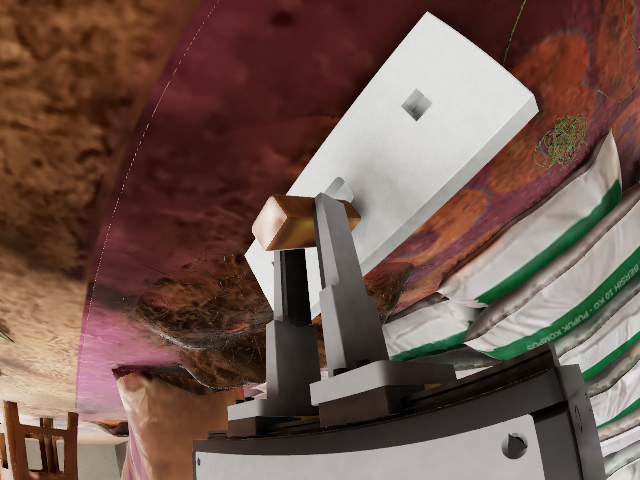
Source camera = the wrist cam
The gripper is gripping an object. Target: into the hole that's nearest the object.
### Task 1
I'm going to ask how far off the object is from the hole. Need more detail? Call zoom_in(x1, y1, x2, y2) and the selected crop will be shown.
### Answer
zoom_in(210, 130, 410, 330)
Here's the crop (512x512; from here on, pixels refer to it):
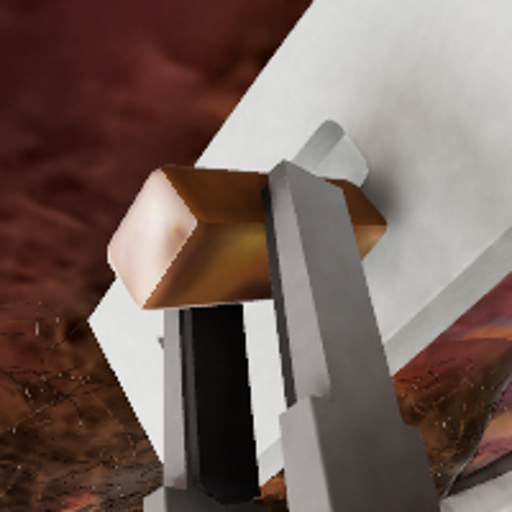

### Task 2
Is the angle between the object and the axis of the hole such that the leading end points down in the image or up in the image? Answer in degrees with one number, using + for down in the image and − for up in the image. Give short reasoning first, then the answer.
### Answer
Leading end at (346, 237)
50 mm back along its center line: (161, 239)
If it were straight, that would be at (154, 260)
The difference has a component of 20.1 px up in the image
At about 6.19 px/mm, that's 20.1 / 6.19 = 3.2 mm
Its tail end leans asin(3.2 / 50) = 4° that way, so its leading end points down in the image
=> 4

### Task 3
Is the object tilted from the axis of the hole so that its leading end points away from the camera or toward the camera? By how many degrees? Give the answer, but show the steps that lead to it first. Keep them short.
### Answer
If it were straight, the object would be seen about 39° from end-on
It's seen about 36° from end-on
Its tail end leans 39 - 36 = 3° toward the camera, so its leading end points away from the camera
=> 3° away

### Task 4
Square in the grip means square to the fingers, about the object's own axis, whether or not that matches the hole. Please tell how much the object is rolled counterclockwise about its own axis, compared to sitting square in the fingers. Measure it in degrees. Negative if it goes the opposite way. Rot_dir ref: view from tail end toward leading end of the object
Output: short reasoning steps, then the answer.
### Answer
Across its leading end, its midline runs from (327, 214) to (365, 261)
Square in the fingers, that would run from (331, 209) to (360, 266)
So it's rolled about 13° counterclockwise
=> 13

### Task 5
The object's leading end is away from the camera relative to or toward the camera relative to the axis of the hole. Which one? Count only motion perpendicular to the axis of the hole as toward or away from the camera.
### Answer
Toward

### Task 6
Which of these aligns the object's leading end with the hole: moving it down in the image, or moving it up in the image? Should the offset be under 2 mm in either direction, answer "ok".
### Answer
Up
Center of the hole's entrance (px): (319, 178)
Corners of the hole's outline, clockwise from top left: (330, 112), (373, 170), (309, 242), (271, 185)
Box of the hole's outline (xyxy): [271, 112, 373, 242]
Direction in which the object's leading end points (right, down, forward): [0.65, -0.05, 0.76]
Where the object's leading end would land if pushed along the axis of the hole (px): (353, 236)
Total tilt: 4°
